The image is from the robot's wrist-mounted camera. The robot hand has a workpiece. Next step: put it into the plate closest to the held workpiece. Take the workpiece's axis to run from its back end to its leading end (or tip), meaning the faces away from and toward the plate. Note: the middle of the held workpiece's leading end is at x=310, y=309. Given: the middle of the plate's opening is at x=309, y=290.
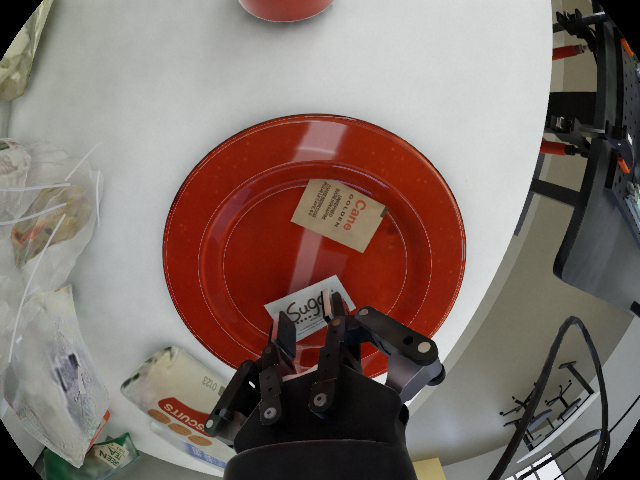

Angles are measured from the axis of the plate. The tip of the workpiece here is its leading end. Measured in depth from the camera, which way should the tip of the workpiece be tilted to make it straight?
Toward the camera
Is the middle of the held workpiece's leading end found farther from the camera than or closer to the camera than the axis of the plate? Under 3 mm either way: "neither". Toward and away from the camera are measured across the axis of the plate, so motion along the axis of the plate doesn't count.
farther
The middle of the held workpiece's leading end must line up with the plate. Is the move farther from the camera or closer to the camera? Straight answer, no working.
closer
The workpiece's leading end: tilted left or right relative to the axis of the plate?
right
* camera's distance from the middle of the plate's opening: 19.8 cm
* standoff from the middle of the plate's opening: 4.7 mm
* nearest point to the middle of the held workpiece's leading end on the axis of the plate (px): x=309, y=293
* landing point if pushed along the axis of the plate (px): x=310, y=306
